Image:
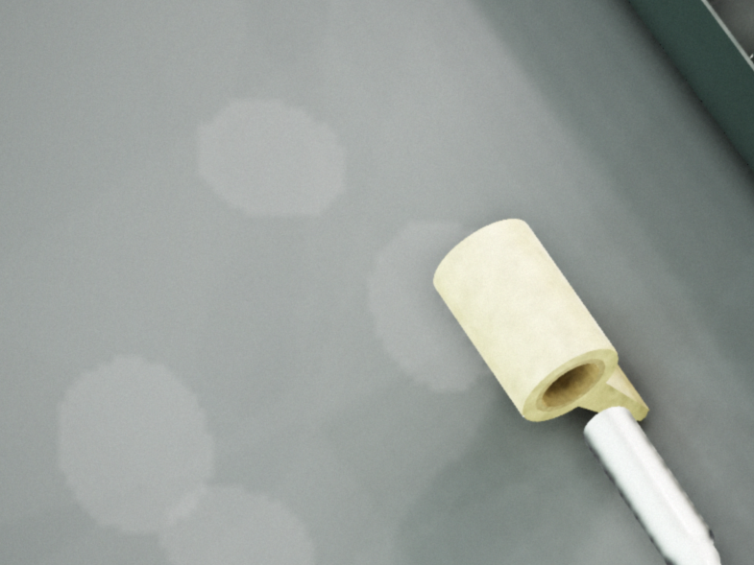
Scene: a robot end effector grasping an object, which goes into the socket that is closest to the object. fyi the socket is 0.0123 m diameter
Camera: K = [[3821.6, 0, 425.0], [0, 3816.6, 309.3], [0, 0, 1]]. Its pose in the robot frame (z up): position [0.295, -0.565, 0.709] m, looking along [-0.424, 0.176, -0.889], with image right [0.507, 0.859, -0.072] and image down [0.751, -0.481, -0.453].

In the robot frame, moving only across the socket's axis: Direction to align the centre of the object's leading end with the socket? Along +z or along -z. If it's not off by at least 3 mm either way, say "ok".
ok
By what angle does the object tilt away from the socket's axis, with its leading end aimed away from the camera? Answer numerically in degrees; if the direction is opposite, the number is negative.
13
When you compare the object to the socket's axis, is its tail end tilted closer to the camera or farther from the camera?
Closer
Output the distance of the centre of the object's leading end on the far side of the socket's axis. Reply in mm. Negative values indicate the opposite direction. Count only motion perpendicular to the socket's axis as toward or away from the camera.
2.4
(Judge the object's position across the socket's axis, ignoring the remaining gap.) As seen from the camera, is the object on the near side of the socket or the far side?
far
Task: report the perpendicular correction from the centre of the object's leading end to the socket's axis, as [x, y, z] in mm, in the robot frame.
[0.0, -1.7, 2.1]
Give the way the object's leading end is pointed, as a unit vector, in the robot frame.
[-0.97, 0.06, -0.22]
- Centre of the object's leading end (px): [606, 426]
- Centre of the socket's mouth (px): [570, 385]
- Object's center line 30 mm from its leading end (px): [684, 540]
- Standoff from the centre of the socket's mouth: 9.8 mm
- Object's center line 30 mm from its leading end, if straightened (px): [694, 553]
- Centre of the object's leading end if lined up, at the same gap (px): [598, 426]
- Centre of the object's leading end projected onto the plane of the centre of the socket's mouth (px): [578, 385]
